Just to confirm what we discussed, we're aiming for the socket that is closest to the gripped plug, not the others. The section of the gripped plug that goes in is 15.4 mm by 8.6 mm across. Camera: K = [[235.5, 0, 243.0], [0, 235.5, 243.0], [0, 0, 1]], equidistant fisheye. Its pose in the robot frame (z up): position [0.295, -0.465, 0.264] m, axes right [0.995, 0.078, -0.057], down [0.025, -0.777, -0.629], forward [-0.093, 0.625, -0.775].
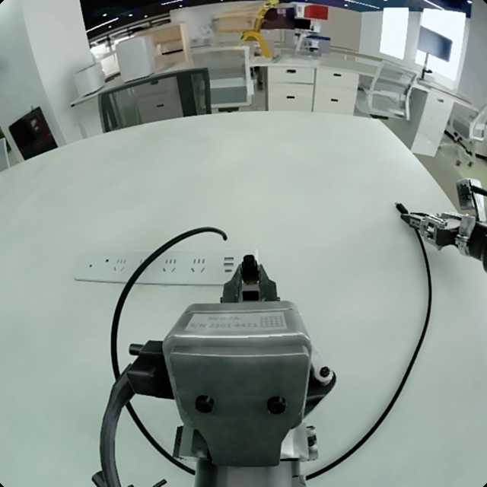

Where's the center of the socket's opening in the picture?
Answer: [250, 295]
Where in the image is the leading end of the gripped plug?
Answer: [251, 283]
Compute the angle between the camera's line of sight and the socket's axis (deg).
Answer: 26°
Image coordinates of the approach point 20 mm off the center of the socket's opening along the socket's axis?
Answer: [249, 286]
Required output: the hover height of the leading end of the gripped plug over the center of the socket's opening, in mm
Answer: 26.7 mm
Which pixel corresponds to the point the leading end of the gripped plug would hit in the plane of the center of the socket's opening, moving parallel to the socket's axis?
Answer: [251, 295]
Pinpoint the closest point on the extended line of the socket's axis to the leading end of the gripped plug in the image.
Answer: [249, 283]
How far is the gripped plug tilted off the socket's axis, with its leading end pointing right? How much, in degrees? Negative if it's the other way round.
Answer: +1
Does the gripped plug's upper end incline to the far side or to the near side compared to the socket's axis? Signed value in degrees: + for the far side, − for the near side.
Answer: -9
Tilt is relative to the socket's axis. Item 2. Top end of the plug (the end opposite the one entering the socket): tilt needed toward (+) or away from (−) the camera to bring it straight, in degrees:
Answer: -9°
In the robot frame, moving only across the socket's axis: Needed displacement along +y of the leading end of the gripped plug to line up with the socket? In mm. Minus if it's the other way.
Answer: -0.3
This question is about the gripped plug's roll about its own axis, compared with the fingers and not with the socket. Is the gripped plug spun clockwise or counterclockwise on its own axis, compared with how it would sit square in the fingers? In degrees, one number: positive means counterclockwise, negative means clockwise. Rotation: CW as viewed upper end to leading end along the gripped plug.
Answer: +8
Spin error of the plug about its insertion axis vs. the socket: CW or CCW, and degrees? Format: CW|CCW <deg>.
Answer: CCW 8
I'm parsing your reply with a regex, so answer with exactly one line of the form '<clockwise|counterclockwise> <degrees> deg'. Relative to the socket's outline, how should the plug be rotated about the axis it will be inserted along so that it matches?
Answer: clockwise 8 deg
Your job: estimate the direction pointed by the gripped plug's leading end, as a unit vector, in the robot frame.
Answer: [-0.01, 0.16, -0.99]
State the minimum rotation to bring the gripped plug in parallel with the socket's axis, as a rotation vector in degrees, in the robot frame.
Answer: [-9, -1, 0]
